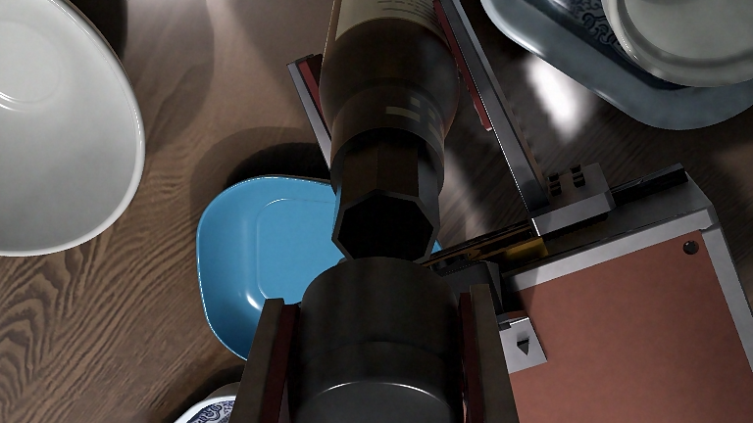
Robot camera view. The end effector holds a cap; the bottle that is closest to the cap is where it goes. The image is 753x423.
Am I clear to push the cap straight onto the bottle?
Not yet. Swing the cap's back end 6° closer to the camera, pivoting on its leading end. Shift the cap 4 mm farther from the camera. Then slide it straight on.
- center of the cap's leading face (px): [379, 311]
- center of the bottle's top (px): [385, 233]
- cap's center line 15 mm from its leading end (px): [378, 373]
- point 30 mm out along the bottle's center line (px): [383, 323]
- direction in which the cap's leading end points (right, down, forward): [0.01, -0.67, 0.74]
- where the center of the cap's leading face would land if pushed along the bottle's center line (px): [382, 218]
